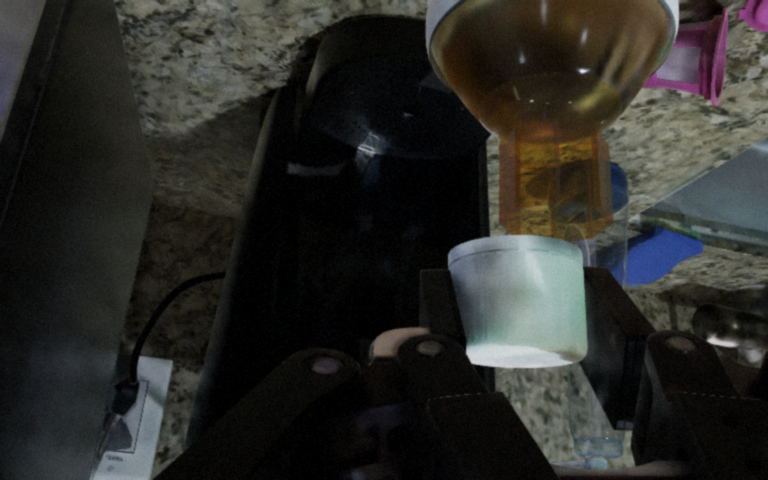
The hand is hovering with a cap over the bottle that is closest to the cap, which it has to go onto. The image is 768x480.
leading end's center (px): (513, 255)
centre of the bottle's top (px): (555, 223)
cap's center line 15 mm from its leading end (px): (514, 316)
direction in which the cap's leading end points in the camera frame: [0.05, -0.94, 0.33]
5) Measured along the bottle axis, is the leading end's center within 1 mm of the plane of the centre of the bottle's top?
no
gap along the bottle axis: 8.2 mm
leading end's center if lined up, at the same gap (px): (556, 255)
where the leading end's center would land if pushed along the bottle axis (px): (513, 224)
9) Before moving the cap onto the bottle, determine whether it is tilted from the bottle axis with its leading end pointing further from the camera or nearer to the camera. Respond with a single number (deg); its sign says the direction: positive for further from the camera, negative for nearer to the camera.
-3
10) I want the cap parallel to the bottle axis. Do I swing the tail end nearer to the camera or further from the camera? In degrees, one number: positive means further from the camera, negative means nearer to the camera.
-3
